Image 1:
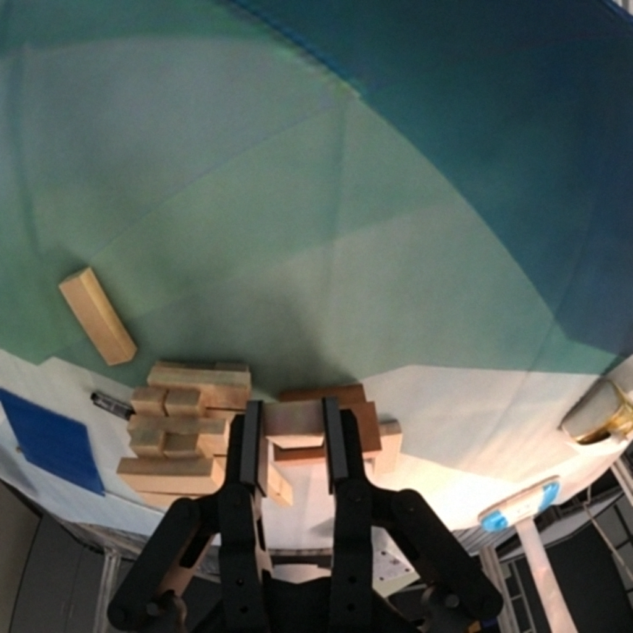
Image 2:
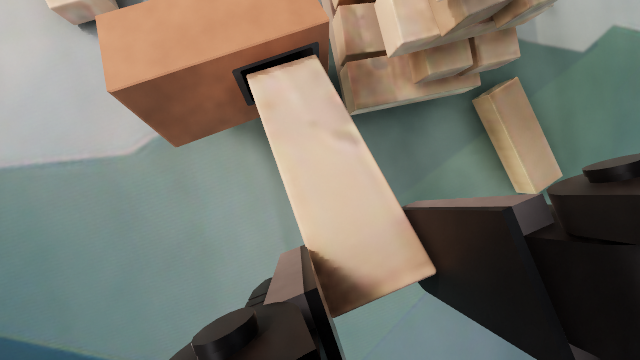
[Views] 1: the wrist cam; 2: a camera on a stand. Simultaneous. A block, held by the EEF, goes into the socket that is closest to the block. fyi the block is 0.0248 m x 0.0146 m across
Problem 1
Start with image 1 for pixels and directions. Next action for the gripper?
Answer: Tilt the block's back end 3° left and 5° up in the image, pivoting on its leading end. Shift the block 0.7 mm right. Then push it straight in.
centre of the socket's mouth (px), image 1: x=302, y=436
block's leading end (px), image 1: x=300, y=435
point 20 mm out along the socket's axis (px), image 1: x=299, y=429
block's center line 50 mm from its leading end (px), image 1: x=296, y=425
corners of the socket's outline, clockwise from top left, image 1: x=281, y=425, x=321, y=422, x=323, y=446, x=283, y=449
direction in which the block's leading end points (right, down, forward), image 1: [0.00, 0.44, 0.90]
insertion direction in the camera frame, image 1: [0.05, 0.53, 0.85]
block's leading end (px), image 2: x=285, y=80
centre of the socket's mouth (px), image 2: x=280, y=76
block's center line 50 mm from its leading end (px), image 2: x=338, y=201
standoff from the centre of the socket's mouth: 2.7 mm
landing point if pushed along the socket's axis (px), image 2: x=282, y=75
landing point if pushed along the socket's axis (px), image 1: x=301, y=436
